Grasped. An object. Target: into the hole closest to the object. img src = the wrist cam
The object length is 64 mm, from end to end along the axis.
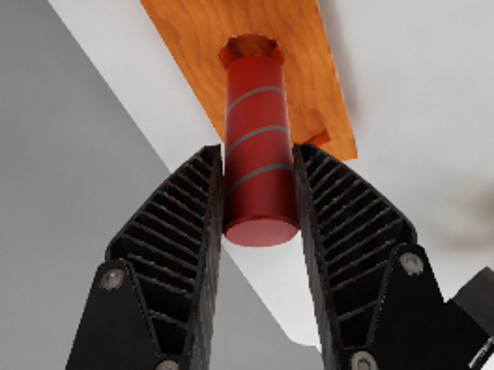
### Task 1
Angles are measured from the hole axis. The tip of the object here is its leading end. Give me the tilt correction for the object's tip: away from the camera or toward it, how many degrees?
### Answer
Away from the camera, 4°
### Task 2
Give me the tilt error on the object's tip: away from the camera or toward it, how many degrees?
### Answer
Toward the camera, 4°
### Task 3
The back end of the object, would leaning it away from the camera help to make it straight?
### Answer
No
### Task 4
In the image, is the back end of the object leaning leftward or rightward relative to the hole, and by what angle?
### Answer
Rightward, 3°
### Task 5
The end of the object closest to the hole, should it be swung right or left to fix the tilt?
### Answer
It should be swung right.
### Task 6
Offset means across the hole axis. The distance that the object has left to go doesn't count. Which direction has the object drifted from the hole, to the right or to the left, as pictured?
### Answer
It has drifted to the right.
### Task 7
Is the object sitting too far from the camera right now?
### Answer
Yes
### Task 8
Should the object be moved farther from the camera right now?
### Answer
No
